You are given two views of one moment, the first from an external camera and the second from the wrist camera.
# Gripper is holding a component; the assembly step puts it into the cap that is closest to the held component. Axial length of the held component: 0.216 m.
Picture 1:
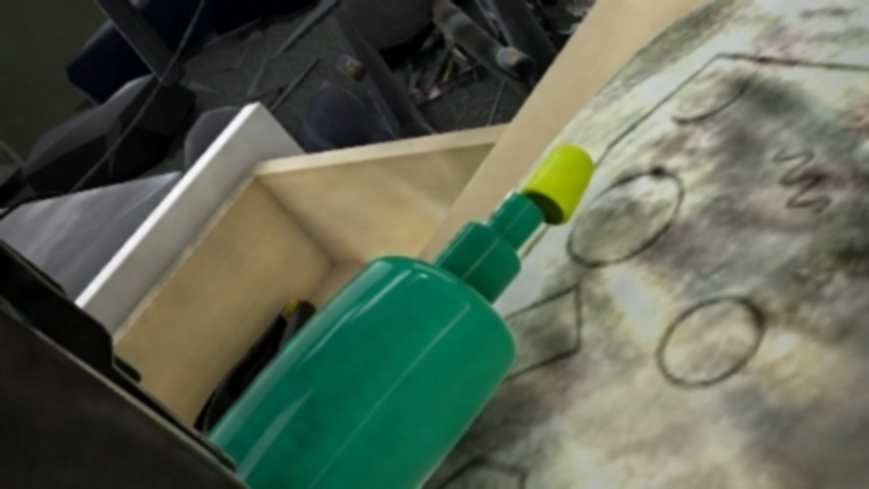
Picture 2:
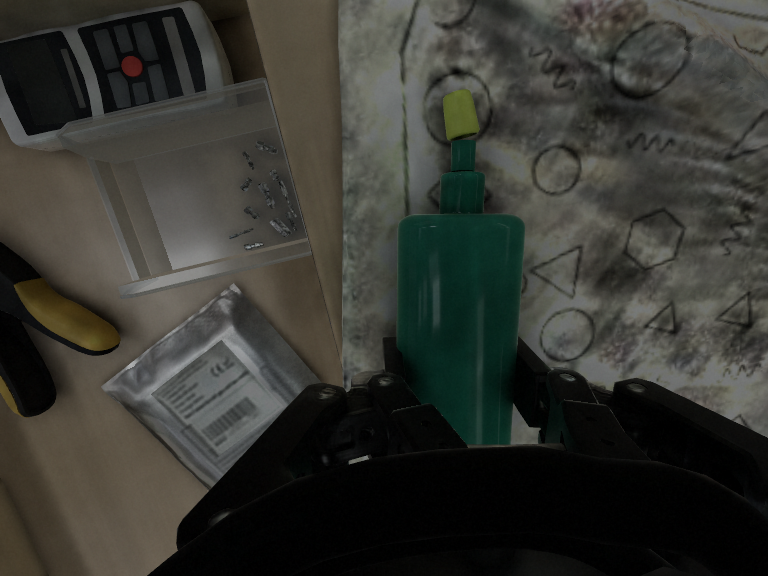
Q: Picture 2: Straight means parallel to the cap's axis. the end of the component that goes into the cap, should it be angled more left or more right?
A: left
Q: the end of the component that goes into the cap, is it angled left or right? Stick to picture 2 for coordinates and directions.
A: right
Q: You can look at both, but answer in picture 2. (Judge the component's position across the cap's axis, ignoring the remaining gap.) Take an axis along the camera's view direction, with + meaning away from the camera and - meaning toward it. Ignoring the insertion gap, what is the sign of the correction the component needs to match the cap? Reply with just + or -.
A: +
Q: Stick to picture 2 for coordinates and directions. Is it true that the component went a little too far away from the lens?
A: No
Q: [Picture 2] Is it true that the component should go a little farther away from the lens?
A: Yes
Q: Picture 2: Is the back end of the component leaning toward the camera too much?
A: Yes
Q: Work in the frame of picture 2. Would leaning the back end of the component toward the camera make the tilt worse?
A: Yes
